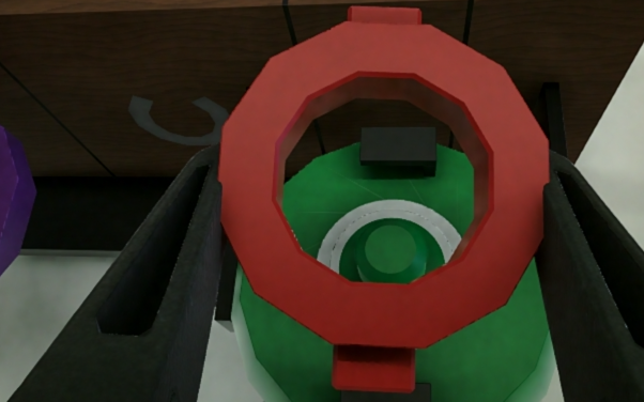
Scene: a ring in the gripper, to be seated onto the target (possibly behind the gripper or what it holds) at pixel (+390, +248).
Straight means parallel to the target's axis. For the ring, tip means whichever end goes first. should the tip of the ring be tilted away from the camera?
no

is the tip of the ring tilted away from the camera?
yes

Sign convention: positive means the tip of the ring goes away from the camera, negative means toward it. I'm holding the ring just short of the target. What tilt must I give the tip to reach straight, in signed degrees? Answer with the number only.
-14

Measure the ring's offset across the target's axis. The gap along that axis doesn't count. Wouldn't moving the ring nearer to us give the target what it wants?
No

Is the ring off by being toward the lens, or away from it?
Toward the lens, 1.6 mm.

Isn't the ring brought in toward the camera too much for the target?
Yes

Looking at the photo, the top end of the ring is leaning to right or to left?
right

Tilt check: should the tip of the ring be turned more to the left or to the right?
right

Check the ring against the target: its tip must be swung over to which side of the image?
Right

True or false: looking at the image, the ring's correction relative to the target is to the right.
True
